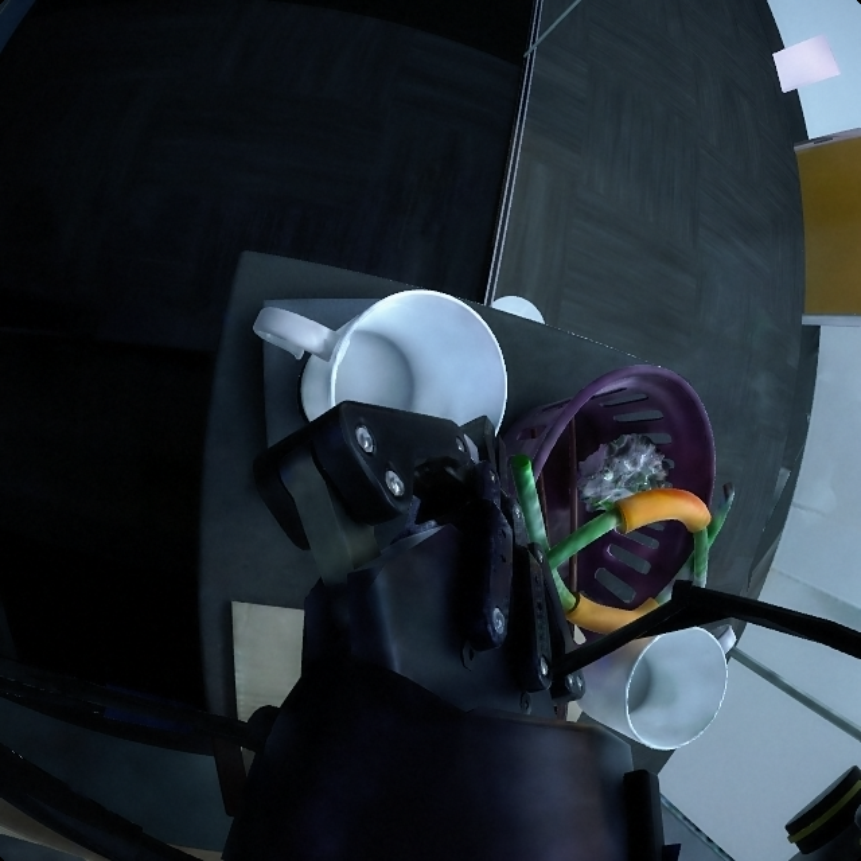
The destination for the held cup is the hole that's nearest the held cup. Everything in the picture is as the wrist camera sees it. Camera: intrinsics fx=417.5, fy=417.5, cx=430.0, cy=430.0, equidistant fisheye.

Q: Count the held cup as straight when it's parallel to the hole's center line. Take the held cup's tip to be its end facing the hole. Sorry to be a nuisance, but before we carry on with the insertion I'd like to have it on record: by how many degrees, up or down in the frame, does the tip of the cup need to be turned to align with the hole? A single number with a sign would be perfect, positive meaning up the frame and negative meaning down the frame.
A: +3°

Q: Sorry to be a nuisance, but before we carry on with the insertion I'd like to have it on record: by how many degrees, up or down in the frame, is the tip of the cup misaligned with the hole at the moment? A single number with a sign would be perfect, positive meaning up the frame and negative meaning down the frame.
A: -3°

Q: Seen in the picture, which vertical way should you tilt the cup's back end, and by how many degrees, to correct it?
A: Down, 3°

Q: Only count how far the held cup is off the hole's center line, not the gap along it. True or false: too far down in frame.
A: False

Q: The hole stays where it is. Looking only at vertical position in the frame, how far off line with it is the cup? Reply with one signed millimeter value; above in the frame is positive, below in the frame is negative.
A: +3.4 mm

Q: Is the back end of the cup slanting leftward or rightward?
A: It slants rightward.
